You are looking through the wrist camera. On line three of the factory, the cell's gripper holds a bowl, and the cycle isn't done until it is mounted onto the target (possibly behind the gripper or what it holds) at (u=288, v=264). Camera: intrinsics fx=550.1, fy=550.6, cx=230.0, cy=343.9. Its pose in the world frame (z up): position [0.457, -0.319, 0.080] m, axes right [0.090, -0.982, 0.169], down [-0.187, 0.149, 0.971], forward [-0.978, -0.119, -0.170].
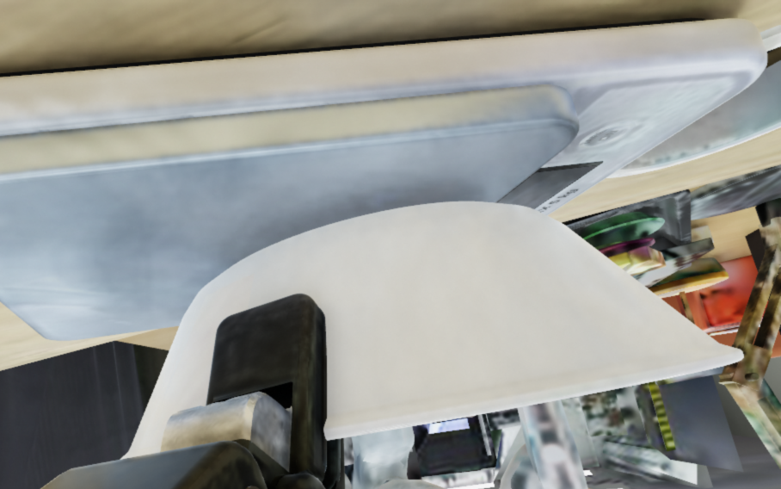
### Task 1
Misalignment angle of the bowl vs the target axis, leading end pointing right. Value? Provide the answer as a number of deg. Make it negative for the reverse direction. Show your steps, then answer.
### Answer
Leading end at (355, 262)
30 mm back along its center line: (376, 357)
If it were straight, that would be at (375, 357)
The difference has a component of 0.5 px right
At about 3.44 px/mm, that's 0.5 / 3.44 = 0.1 mm
Its tail end leans asin(0.1 / 30) = 0° that way
=> 0
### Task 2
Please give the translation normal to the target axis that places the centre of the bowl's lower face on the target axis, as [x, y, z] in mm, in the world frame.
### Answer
[-14.0, 17.1, 0.0]
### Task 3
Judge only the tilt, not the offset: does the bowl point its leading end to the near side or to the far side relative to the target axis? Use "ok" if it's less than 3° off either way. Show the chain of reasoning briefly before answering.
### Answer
If it were straight, the bowl would be seen about 75° from end-on
It's seen about 76° from end-on
Its tail end leans 76 - 75 = 1° to the far side, so its leading end points to the near side
=> ok
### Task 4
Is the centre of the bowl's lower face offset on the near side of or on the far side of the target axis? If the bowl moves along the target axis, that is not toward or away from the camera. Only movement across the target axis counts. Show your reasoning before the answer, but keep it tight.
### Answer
Leading end at (355, 262), target at (288, 264)
Gap along the axis ≈ 6.8 mm
Pushed straight on, it lands at (350, 242)
Its miss has a component of 7.6 px to the near side
Scale that way ≈ 0.93 px/mm
Offset = 7.6 / 0.93 = 8.2 mm
=> near side
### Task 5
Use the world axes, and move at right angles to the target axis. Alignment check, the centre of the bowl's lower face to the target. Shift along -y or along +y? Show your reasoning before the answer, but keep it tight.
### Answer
Move right ≈ -20.6 mm, along [0.31, -0.95, 0.00]
Move to the far side ≈ 8.1 mm, along [-0.95, -0.31, 0.00]
y: -20.6 × -0.95 + 8.1 × -0.31 = 17.1 mm
=> +y
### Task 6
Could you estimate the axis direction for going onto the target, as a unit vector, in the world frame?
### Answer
[0.00, 0.00, -1.00]
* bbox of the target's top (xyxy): [73, 114, 612, 334]
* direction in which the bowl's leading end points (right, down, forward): [-0.18, -0.97, 0.15]
